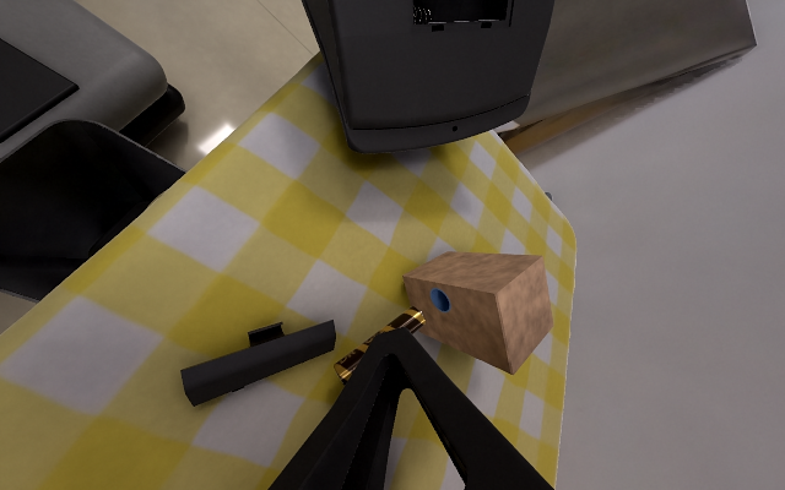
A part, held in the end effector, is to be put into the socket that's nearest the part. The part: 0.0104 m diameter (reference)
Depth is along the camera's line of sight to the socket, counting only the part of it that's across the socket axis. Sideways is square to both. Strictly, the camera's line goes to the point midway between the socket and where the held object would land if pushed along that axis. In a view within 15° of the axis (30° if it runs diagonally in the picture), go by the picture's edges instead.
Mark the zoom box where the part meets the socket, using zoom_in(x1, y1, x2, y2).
zoom_in(330, 230, 460, 360)
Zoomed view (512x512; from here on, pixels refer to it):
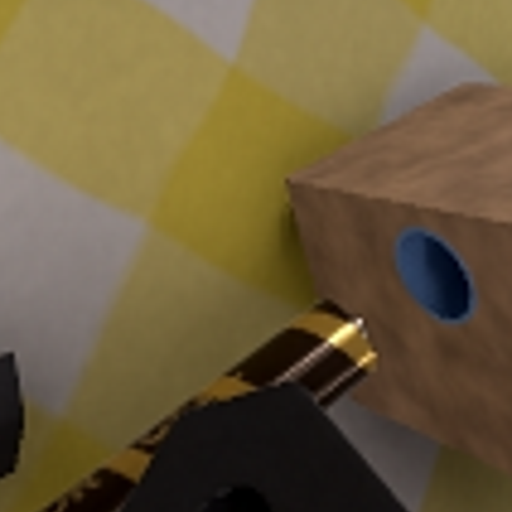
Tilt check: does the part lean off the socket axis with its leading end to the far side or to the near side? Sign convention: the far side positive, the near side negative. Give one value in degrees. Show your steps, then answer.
If it were straight, the part would be seen about 59° from end-on
It's seen about 72° from end-on
Its back end leans 72 - 59 = 13° to the far side, so its leading end points to the near side
Answer: -13
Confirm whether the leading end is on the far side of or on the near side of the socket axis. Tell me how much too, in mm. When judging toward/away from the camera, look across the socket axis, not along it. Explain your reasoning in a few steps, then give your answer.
Leading end at (357, 326), socket at (433, 275)
Gap along the axis ≈ 12.6 mm
Pushed straight in, it lands at (427, 279)
Its miss has a component of 7.2 px to the far side
Scale that way ≈ 4.57 px/mm
Offset = 7.2 / 4.57 = 1.6 mm
Answer: far side, 1.6 mm
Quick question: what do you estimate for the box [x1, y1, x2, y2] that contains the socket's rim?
[399, 233, 470, 318]
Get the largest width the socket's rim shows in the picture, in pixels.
97 px
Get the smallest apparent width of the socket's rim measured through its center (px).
55 px
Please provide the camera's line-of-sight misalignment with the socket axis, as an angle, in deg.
54°
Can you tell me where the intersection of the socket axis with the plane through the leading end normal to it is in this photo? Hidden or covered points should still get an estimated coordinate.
(363, 323)
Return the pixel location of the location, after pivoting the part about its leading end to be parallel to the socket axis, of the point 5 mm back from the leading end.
(327, 347)
